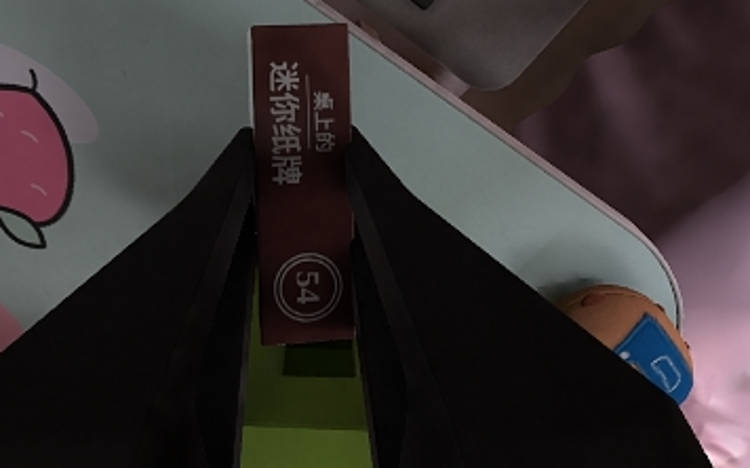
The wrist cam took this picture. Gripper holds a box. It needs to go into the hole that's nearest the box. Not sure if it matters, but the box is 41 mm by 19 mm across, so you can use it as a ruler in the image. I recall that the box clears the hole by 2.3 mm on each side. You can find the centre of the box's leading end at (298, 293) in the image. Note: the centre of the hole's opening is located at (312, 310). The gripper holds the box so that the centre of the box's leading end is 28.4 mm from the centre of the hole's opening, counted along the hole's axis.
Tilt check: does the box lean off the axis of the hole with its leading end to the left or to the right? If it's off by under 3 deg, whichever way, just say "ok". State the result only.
ok
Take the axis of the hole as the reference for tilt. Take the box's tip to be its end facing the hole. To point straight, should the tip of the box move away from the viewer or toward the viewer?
away
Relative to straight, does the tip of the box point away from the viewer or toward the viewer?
toward
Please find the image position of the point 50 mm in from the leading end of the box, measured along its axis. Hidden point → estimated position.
(291, 77)
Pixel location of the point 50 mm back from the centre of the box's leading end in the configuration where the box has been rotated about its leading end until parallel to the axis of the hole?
(287, 87)
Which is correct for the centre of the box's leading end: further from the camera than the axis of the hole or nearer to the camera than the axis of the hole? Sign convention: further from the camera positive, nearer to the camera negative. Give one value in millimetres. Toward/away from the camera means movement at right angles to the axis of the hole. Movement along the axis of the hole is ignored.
-27.2
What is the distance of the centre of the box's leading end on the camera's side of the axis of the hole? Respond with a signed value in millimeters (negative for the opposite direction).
27.2
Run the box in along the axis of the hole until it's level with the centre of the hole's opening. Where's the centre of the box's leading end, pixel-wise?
(302, 392)
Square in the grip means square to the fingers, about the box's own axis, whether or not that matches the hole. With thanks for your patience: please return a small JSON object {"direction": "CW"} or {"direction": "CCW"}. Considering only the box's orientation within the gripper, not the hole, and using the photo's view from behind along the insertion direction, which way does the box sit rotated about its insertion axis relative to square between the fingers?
{"direction": "CCW"}
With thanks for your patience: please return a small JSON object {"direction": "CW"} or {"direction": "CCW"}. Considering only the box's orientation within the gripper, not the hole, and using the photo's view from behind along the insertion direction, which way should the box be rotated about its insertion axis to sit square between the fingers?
{"direction": "CW"}
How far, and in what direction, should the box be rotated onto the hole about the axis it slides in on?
11 degrees clockwise
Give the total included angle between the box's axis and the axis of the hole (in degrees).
14 deg
